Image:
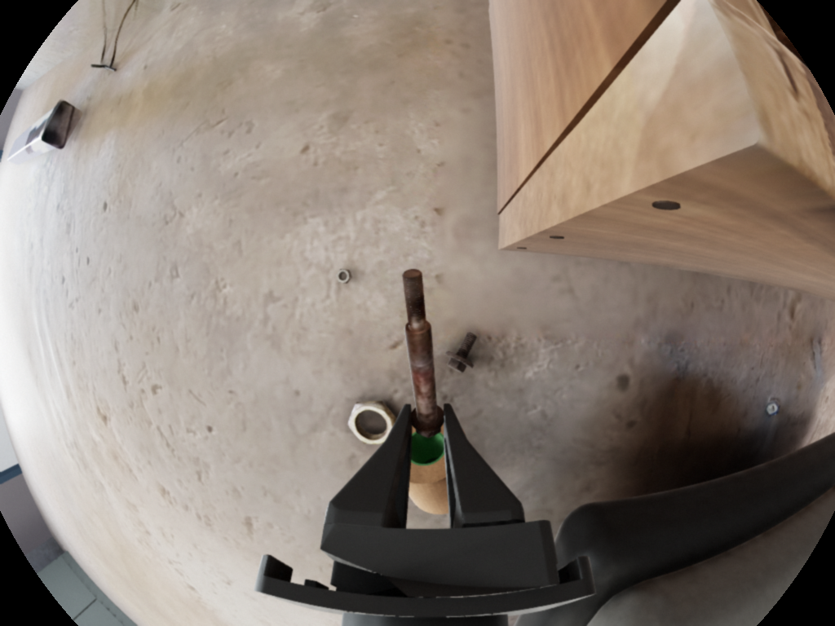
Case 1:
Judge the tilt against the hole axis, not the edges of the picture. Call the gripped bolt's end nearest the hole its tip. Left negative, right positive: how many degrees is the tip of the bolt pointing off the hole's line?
-7°
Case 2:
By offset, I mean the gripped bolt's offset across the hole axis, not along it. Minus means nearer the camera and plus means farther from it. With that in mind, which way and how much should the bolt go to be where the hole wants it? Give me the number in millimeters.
+2 mm
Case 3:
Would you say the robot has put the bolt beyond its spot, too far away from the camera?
No
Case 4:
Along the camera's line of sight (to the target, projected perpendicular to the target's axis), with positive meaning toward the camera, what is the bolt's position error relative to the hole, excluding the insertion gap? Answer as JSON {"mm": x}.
{"mm": 2}
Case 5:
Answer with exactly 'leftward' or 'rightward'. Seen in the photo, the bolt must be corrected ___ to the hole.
leftward
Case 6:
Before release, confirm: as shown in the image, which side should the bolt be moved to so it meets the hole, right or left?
Left
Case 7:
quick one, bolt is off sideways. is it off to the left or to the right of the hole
to the right
